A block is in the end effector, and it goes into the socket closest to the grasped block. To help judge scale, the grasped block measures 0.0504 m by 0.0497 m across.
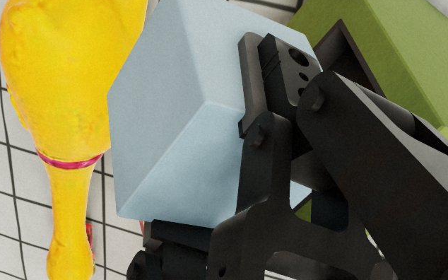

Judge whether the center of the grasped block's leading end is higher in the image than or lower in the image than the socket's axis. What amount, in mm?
Lower, 10.9 mm
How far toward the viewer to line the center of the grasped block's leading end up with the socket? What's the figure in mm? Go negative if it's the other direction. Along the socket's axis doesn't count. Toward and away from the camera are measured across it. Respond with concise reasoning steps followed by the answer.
Leading end at [283, 136], socket at [317, 114]
Gap along the axis ≈ 27.8 mm
Pushed straight in, it lands at [343, 154]
Its miss has a component of 37.0 px toward the viewer
Scale that way ≈ 1.85 px/mm
Offset = 37.0 / 1.85 = 20.0 mm
Answer: -20.0
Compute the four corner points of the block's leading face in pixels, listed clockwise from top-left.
[306, 31], [363, 148], [259, 242], [226, 127]
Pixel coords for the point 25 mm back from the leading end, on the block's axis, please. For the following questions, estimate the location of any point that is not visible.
[220, 118]
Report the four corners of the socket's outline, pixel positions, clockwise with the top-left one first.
[339, 24], [391, 121], [295, 207], [262, 110]
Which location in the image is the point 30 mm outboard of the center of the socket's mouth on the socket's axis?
[256, 93]
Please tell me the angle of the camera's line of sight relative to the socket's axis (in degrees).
50 deg
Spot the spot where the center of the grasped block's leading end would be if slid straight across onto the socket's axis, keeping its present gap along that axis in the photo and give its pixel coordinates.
[260, 95]
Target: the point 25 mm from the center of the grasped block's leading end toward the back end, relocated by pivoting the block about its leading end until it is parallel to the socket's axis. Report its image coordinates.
[220, 117]
